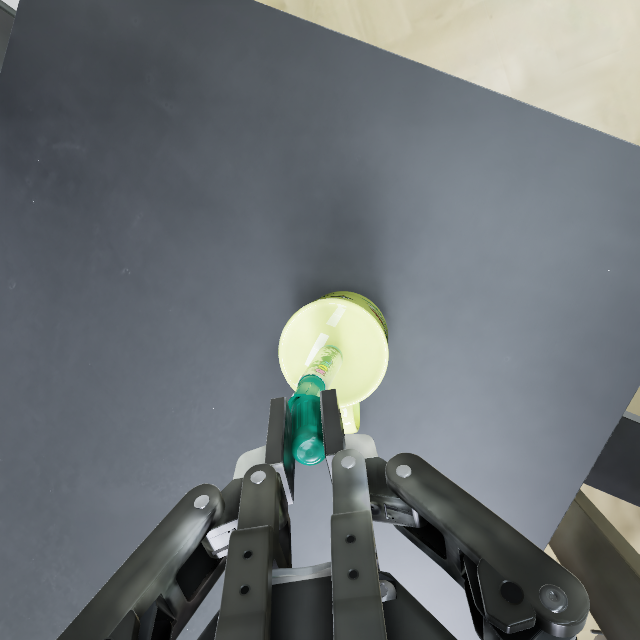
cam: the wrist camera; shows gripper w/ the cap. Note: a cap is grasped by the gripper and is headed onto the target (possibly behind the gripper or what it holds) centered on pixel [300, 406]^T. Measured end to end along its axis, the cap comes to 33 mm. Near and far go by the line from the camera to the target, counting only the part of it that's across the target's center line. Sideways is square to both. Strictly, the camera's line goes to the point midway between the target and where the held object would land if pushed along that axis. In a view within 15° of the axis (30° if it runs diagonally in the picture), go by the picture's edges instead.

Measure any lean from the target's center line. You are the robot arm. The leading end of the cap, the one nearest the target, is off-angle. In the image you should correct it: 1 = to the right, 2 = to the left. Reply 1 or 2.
1
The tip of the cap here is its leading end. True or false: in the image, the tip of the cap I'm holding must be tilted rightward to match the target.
True
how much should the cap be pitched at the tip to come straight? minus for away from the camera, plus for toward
-4°
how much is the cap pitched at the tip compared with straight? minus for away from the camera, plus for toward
+4°
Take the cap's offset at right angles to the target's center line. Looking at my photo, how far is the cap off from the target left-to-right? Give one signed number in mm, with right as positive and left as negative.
+5.0 mm
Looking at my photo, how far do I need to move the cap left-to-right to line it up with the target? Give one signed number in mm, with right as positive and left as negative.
-5.0 mm
